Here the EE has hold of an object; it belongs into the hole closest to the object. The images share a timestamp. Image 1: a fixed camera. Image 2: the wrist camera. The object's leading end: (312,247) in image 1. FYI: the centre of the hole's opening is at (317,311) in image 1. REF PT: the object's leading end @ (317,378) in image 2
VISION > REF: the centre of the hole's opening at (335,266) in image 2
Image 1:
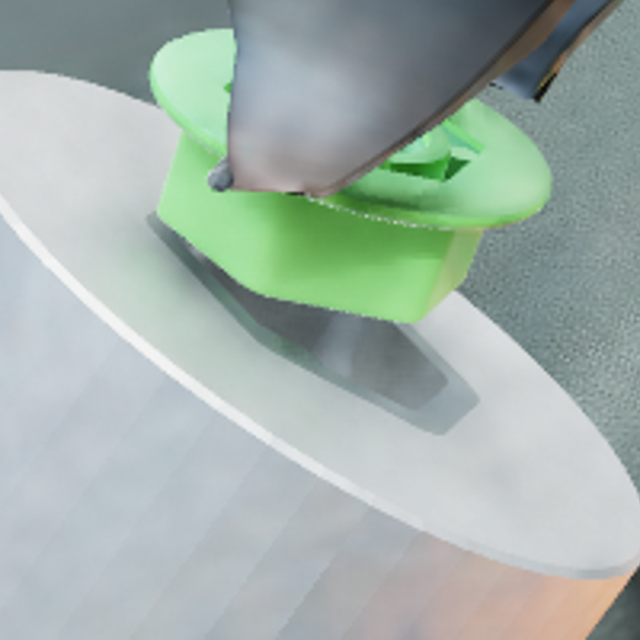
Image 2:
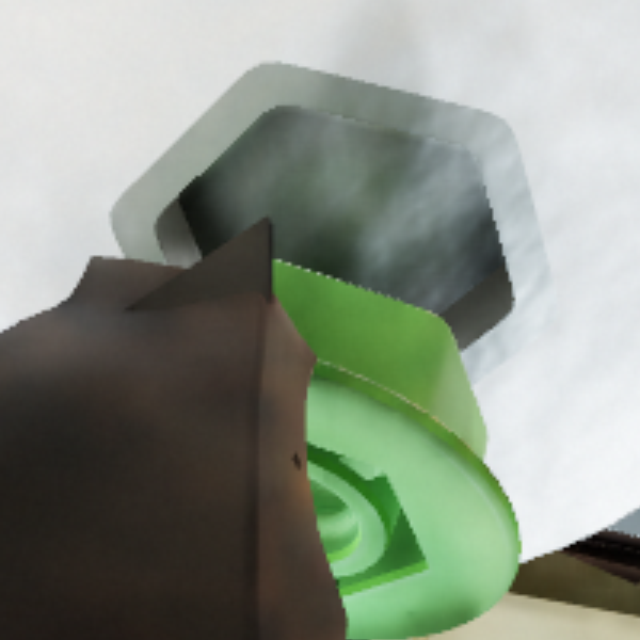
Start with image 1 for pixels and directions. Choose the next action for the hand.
Tilt the object's rear end 15 degrees right and 8 degrees away from the camera, pivoting on its leading end. Shift the object 3 mm right and 5 mm away from the camera. Then guide it straight in.
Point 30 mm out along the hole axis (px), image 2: (299,554)
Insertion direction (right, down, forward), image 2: [0.08, -0.57, 0.82]
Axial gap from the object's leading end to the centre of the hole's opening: 6 mm
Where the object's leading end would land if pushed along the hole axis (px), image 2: (323,332)
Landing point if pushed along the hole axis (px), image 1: (273,302)
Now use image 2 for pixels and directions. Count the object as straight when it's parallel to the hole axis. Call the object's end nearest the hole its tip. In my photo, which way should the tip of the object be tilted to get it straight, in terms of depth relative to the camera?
Away from the camera
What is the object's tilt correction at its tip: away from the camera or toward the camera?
The tip needs 15° away from the camera.
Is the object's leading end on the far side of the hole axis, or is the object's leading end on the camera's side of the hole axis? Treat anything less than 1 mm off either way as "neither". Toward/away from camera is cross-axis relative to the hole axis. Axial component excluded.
Far side
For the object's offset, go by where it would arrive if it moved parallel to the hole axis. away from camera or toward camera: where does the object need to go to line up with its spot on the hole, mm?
toward camera, 6 mm
